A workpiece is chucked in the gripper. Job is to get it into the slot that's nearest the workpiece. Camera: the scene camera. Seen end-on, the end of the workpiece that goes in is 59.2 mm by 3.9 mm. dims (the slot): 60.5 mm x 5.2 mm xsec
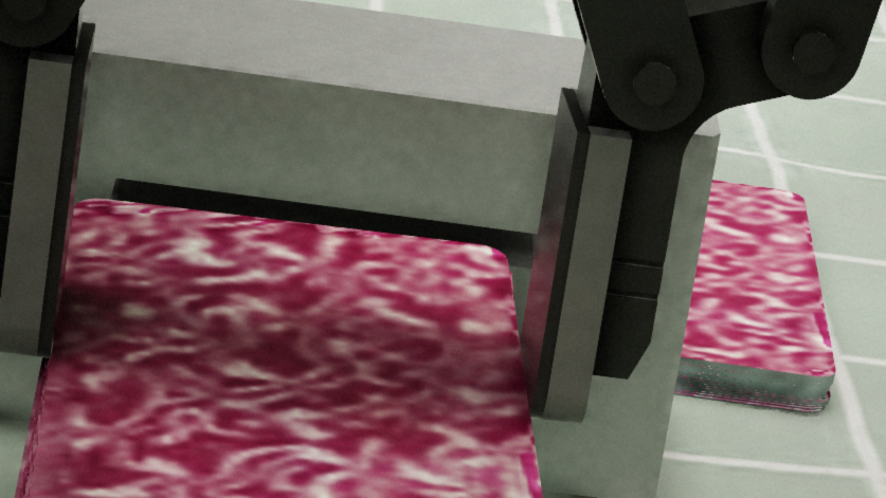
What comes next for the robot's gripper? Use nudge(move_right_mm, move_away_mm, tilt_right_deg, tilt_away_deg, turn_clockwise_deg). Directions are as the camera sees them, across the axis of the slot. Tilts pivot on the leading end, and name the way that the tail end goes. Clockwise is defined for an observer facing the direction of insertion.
nudge(4.3, 3.8, -3, -3, -1)

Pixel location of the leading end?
(293, 234)

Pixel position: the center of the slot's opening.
(326, 223)

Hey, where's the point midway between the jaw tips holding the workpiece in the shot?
(293, 346)

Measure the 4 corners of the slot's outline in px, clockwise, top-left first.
(112, 177), (542, 234), (536, 269), (108, 212)

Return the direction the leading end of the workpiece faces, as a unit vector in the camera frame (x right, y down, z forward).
[-0.06, -0.40, 0.92]

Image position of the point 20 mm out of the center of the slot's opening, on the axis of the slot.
(320, 275)

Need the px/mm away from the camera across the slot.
6.7

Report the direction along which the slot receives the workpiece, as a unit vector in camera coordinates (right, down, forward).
[-0.02, -0.34, 0.94]

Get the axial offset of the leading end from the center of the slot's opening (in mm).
15.7 mm

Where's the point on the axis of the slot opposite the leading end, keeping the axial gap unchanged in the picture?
(321, 264)

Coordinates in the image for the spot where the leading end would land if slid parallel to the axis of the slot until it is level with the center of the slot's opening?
(299, 194)
